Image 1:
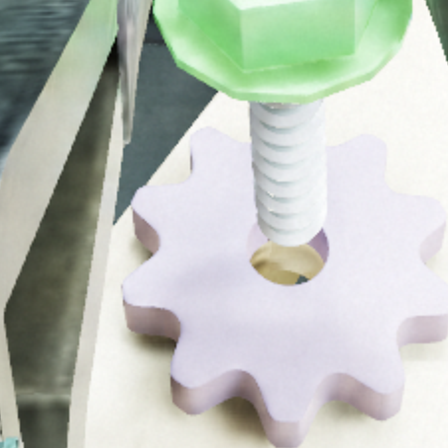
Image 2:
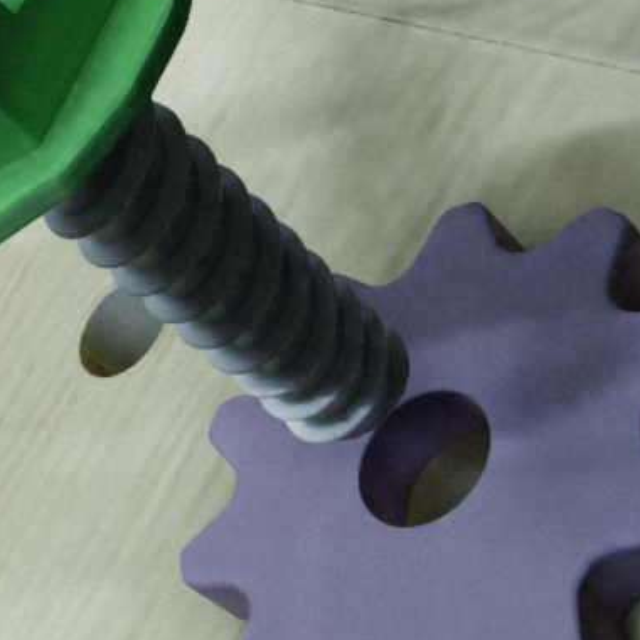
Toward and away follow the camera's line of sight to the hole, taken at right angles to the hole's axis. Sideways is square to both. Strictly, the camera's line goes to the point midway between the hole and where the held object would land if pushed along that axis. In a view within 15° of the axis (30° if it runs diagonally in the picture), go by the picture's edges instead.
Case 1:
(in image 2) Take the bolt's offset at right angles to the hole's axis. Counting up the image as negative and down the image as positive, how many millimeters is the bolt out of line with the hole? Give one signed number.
-1.1 mm
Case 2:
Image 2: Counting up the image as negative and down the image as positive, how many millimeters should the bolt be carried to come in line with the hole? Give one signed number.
+1.1 mm
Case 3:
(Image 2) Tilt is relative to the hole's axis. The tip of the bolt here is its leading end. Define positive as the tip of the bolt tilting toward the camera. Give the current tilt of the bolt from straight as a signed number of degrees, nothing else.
-2.2
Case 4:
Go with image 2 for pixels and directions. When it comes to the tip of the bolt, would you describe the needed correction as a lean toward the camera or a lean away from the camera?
Toward
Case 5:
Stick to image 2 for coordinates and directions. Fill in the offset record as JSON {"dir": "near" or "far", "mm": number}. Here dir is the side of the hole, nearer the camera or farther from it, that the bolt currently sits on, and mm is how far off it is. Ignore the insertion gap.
{"dir": "far", "mm": 1.4}
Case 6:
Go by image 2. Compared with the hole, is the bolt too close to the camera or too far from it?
Too far
